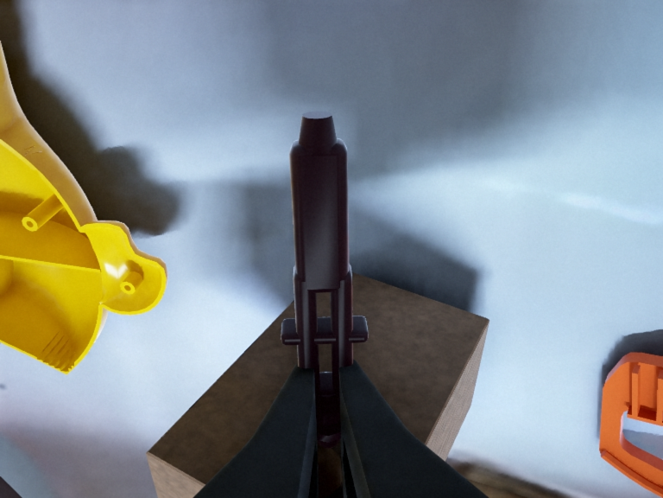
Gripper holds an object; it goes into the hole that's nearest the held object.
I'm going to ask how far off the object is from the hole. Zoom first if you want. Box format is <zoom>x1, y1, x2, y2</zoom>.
<zoom>130, 158, 470, 498</zoom>
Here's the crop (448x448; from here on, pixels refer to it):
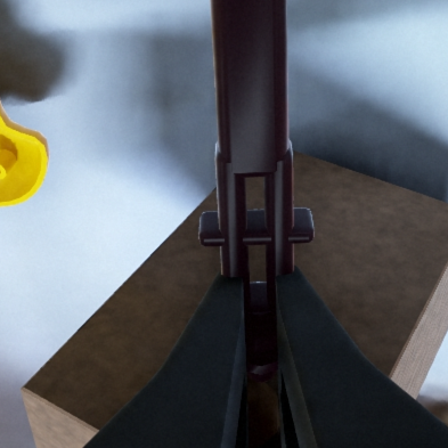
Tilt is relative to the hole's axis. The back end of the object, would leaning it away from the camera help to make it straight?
No
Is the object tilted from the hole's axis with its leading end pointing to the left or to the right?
Right
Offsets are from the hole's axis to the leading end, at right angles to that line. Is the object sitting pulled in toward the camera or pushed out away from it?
Pushed out away from the camera, 4 mm.
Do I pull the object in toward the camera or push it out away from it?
Pull it in toward the camera, 4 mm.
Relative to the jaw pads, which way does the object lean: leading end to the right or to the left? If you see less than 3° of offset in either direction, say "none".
none
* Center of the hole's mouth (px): [240, 411]
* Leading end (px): [261, 377]
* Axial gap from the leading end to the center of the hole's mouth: 3 mm
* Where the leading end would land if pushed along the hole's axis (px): [261, 387]
